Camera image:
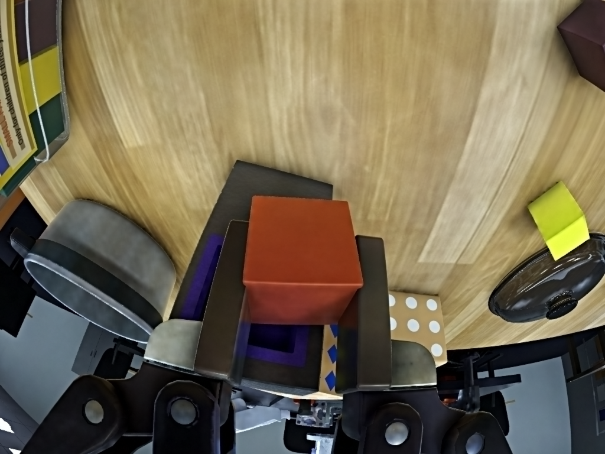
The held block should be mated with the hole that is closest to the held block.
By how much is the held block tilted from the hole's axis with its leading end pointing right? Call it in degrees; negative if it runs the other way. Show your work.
Leading end at (293, 286)
20 mm back along its center line: (300, 248)
If it were straight, that would be at (311, 249)
The difference has a component of 10.7 px left
At about 4.06 px/mm, that's 10.7 / 4.06 = 2.6 mm
Its rear end leans asin(2.6 / 20) = 7° that way, so its leading end points right
Final answer: 7

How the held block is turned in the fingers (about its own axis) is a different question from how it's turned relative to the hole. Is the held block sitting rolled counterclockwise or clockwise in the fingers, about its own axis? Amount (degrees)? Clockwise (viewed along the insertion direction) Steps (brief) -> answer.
Across its leading end, its midline runs from (251, 284) to (334, 286)
Square in the fingers, that would run from (252, 280) to (334, 290)
So it's rolled about 6° counterclockwise
Final answer: counterclockwise, 6°

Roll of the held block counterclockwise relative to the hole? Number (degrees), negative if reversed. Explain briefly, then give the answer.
Across its leading end, its midline runs from (251, 284) to (334, 286)
Matched to the hole, that would run from (252, 279) to (334, 292)
So it's rolled about 8° counterclockwise
Final answer: 8

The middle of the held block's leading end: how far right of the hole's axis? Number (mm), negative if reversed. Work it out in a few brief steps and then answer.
Leading end at (293, 286), hole at (251, 295)
Gap along the axis ≈ 2.4 mm
Pushed straight in, it lands at (291, 289)
Its miss has a component of 35.5 px right
Scale that way ≈ 3.27 px/mm
Offset = 35.5 / 3.27 = 10.9 mm
Final answer: 10.9

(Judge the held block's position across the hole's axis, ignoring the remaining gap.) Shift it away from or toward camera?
Toward

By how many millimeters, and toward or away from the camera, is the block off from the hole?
6.9 mm away from the camera.
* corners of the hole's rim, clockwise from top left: (217, 244), (305, 266), (293, 353), (189, 328)
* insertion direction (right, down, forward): [-0.25, 0.62, 0.74]
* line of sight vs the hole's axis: 25°
